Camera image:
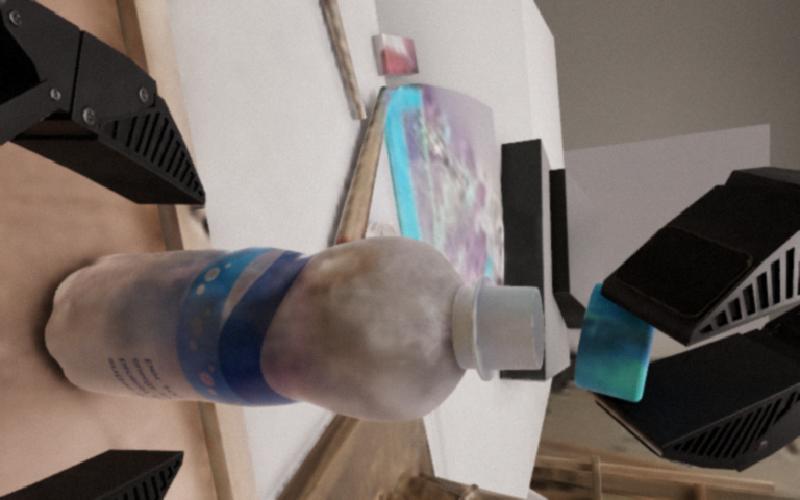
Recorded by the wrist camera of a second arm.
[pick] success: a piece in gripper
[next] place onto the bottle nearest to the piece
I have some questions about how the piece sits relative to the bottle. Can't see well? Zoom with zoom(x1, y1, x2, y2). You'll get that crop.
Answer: zoom(520, 230, 700, 410)
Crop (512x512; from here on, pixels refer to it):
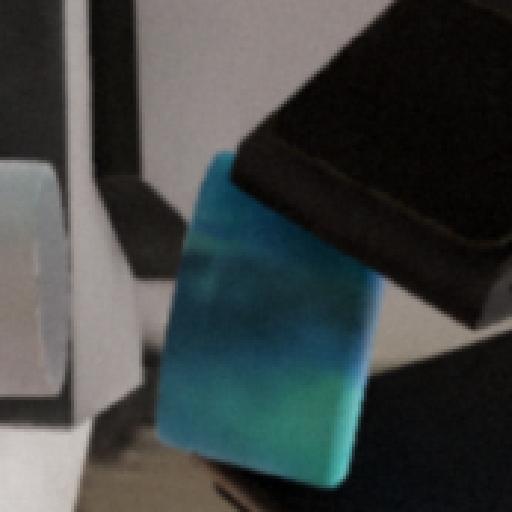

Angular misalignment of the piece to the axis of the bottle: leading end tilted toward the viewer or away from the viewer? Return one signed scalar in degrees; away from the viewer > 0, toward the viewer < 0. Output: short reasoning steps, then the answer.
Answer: If it were straight, the piece would be seen about 87° from end-on
It's seen about 84° from end-on
Its tail end leans 87 - 84 = 3° toward the viewer, so its leading end points away from the viewer
So: 3

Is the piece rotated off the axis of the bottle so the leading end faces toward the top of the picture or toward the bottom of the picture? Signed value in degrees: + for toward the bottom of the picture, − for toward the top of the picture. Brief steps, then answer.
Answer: Leading end at (190, 295)
10 mm back along its center line: (294, 320)
If it were straight, that would be at (296, 296)
The difference has a component of 24.0 px toward the bottom of the picture
At about 10.11 px/mm, that's 24.0 / 10.11 = 2.4 mm
Its tail end leans asin(2.4 / 10) = 14° that way, so its leading end points toward the top of the picture
So: -14

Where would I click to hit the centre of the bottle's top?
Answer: (52, 277)

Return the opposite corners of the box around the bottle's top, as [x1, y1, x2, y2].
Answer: [33, 160, 69, 396]

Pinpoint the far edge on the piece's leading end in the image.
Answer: (205, 296)

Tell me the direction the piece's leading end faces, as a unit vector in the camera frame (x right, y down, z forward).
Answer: [-0.86, -0.17, 0.48]

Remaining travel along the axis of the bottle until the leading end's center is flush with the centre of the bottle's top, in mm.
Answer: 13.8 mm

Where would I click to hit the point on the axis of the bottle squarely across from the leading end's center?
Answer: (189, 278)

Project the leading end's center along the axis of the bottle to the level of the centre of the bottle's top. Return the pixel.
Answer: (54, 293)

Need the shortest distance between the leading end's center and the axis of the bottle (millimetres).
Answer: 1.9 mm
